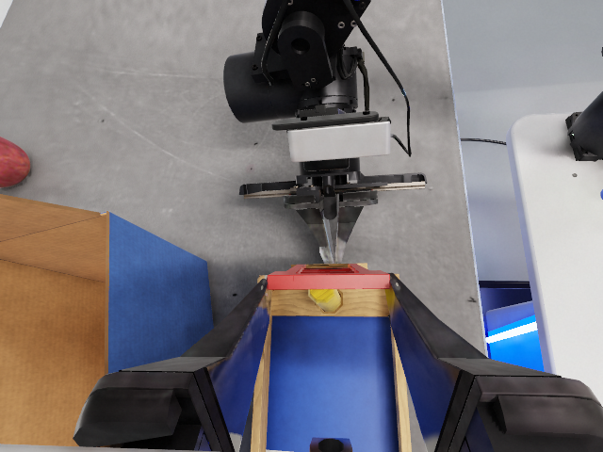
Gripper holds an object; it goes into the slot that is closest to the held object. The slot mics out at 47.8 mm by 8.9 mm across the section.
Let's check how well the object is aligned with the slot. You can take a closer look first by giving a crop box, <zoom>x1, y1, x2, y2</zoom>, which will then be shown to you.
<zoom>250, 170, 400, 320</zoom>
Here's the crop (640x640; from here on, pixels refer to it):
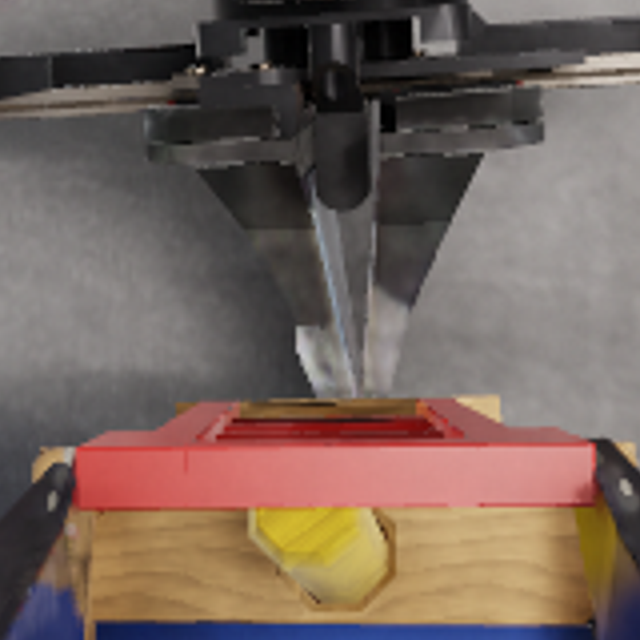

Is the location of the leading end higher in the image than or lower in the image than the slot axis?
Higher

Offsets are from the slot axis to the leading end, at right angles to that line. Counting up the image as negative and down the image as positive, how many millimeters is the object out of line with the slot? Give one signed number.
-1.7 mm

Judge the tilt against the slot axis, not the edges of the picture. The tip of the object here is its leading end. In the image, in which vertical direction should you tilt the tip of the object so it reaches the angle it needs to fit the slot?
Down

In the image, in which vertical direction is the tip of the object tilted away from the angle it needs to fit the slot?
Up

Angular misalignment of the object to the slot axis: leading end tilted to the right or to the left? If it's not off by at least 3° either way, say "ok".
Left

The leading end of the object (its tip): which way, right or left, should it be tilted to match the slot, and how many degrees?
Right, 5°
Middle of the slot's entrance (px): [334, 435]
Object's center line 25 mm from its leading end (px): [328, 427]
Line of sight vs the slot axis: 12°
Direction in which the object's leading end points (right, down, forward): [0.07, 0.06, 1.00]

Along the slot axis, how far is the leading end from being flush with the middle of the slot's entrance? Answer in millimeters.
Hard to tell from nearly end-on: probably 0 to 15 mm. A look from the side would help.
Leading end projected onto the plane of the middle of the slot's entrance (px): [331, 426]
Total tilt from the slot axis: 16°
